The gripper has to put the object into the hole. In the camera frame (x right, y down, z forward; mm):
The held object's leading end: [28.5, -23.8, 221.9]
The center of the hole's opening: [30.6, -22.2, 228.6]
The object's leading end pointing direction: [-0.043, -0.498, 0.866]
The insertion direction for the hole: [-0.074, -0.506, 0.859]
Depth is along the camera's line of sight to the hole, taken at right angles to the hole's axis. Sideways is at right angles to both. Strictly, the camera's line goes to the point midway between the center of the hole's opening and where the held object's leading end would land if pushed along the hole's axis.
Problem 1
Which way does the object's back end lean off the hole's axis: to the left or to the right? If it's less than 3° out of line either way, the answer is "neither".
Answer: neither
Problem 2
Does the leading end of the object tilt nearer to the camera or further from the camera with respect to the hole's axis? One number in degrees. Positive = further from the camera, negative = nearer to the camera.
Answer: +1
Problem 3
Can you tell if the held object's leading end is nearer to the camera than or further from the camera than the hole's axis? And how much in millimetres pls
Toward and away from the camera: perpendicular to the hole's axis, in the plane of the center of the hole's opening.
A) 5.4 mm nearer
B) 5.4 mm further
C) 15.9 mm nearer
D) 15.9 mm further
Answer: A
